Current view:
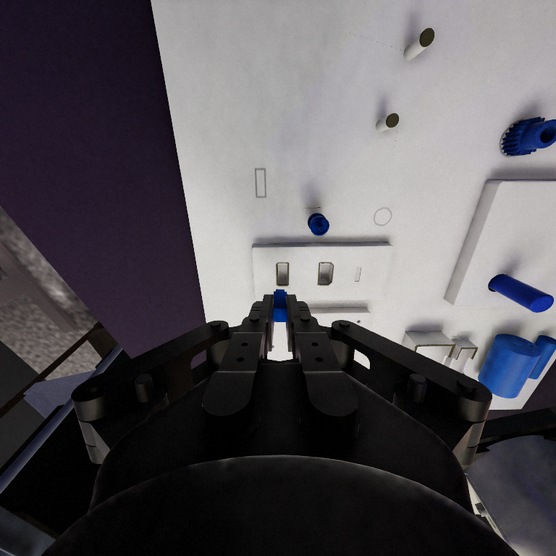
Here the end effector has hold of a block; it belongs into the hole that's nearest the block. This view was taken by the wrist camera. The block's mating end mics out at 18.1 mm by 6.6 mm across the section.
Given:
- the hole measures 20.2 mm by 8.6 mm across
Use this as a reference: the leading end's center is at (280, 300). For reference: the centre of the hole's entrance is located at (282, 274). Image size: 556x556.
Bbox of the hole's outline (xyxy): [277, 263, 287, 285]
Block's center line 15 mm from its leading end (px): (280, 308)
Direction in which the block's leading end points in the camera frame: [0.00, -0.28, 0.96]
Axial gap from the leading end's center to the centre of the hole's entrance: 29.8 mm
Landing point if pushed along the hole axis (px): (279, 282)
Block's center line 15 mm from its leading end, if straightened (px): (280, 311)
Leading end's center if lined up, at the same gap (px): (284, 291)

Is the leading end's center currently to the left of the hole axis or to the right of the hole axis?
Left

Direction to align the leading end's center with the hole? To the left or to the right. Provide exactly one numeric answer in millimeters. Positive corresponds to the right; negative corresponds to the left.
3.4

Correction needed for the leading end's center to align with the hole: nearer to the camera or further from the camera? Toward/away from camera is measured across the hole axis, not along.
Nearer

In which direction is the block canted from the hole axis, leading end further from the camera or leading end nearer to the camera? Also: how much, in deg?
9 degrees further

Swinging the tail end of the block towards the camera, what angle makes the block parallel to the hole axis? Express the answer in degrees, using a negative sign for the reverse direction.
-9
